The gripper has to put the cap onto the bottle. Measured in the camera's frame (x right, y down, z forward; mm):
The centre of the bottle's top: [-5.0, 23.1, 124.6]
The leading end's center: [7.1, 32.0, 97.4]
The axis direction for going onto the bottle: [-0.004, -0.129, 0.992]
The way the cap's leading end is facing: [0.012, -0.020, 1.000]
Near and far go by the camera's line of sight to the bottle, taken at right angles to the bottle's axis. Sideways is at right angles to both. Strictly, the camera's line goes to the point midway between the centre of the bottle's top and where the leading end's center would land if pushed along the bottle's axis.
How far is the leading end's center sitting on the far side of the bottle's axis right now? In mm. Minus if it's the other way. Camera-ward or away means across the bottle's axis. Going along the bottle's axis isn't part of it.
5.8
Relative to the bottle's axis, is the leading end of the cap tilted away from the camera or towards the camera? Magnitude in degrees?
Away, 6 deg
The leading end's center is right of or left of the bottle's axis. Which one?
Right
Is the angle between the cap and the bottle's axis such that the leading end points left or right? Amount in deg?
Right, 1 deg
